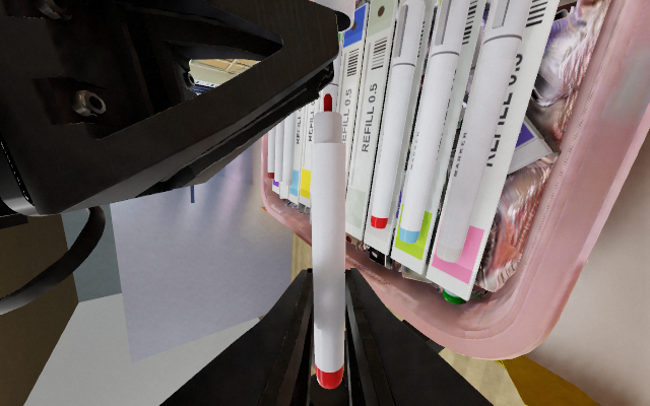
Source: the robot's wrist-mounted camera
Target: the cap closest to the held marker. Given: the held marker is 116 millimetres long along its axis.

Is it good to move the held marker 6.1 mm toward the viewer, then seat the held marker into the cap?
Not yet. Tilt the held marker's back end 5 degrees to the left and 3 degrees away from the viewer, pivoting on its leading end. Then make that move, and push it straight in.

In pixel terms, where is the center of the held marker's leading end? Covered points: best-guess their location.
(327, 93)

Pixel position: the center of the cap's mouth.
(332, 21)

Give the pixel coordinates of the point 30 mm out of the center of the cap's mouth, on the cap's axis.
(325, 121)

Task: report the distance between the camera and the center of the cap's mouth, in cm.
9.1 cm

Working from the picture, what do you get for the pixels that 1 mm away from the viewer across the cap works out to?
1.9

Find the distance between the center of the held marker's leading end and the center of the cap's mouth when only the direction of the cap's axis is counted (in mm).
19.4
